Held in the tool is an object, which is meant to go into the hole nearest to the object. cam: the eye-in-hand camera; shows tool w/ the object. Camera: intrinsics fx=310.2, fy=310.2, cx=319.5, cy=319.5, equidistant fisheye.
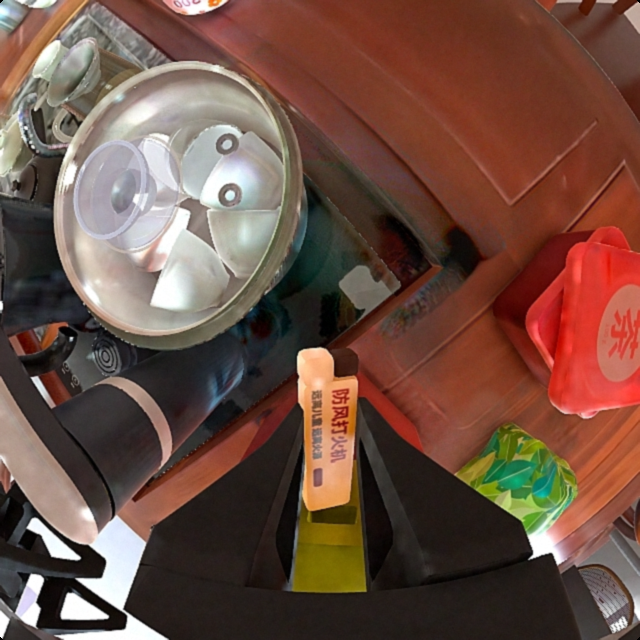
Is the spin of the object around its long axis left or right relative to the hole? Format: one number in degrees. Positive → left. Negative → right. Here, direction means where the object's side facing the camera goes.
-22

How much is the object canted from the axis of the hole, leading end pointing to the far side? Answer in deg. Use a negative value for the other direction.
5

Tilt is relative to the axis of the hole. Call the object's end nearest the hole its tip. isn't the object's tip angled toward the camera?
no

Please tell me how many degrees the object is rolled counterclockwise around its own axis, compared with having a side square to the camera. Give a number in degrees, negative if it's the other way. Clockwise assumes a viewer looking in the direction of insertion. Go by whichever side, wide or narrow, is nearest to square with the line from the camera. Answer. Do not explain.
17

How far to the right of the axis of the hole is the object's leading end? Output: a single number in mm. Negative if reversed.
-3.0

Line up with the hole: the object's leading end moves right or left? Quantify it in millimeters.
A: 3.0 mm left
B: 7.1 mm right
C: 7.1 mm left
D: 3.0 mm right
D

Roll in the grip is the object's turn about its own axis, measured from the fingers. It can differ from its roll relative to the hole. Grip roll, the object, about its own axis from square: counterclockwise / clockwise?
counterclockwise

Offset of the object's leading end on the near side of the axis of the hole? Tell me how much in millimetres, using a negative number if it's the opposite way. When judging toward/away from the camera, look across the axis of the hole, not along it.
-0.3

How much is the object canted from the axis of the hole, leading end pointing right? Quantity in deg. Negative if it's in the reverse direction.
-1

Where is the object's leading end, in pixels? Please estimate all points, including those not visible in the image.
(326, 501)

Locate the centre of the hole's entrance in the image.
(332, 514)

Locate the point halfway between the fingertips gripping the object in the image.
(330, 412)

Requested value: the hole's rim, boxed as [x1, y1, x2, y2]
[306, 503, 357, 524]

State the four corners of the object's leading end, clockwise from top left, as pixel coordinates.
(302, 497), (342, 489), (349, 504), (308, 513)

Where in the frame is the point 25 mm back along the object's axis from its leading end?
(326, 461)

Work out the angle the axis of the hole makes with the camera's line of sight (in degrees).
44

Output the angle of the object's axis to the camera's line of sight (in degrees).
41

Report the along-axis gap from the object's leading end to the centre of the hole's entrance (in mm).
8.6

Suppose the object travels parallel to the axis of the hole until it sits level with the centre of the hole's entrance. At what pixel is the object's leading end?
(326, 513)
